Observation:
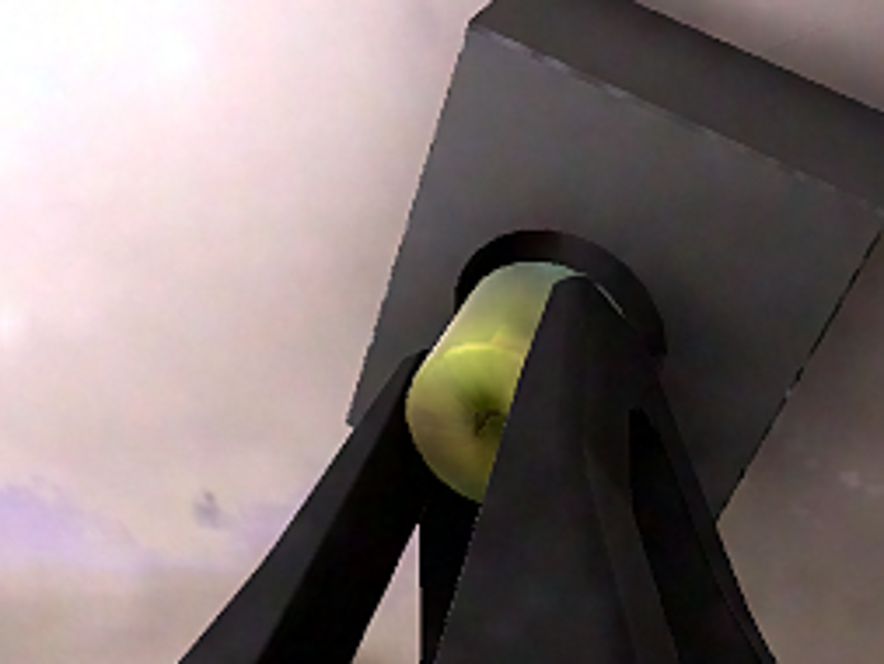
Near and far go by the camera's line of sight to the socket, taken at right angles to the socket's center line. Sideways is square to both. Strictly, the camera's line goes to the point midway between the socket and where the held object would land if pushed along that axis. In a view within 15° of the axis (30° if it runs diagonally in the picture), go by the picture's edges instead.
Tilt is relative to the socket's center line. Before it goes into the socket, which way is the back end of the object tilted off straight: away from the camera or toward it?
The back end is tilted 6° toward the camera.

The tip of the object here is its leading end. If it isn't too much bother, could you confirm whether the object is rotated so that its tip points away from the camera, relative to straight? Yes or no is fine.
Yes

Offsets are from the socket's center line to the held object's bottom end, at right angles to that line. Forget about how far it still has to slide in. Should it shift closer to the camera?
No

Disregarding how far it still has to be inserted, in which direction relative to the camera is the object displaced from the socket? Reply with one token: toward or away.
toward
